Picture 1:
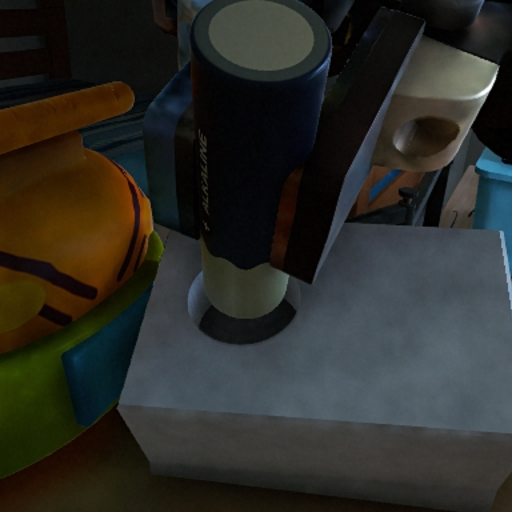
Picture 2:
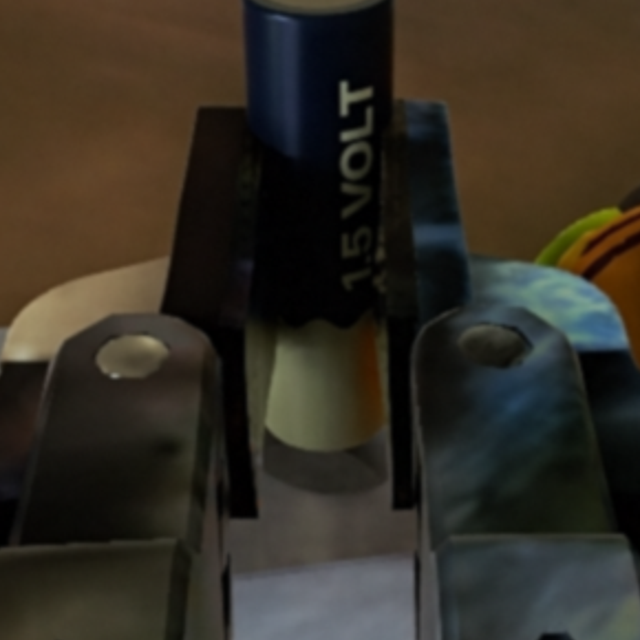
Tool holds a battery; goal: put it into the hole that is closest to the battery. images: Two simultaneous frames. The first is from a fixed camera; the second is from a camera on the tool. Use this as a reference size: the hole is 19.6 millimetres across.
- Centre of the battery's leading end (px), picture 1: (245, 286)
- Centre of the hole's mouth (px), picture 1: (244, 296)
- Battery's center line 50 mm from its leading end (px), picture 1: (261, 37)
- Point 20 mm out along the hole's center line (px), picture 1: (231, 216)
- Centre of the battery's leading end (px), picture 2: (326, 421)
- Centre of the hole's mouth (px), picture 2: (324, 431)
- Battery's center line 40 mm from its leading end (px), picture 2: (319, 92)
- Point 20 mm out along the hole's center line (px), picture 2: (353, 292)
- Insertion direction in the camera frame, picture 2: [-0.18, 0.79, 0.59]
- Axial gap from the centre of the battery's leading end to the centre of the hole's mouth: 2.2 mm
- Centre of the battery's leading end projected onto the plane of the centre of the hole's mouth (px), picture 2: (323, 435)
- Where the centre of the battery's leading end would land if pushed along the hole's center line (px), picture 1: (246, 293)
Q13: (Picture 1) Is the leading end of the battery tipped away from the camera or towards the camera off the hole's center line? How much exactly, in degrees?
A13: Away, 9°
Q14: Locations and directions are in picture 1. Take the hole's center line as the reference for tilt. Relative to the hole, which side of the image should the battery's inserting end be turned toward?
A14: Right
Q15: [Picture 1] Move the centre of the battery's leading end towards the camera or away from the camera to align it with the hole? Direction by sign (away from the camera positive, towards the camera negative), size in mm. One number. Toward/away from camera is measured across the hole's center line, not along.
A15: -0.5
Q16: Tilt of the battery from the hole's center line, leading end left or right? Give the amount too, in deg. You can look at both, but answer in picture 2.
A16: Right, 10°
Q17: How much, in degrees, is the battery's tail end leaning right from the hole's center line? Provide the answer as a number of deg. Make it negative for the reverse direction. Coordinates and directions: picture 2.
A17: -10
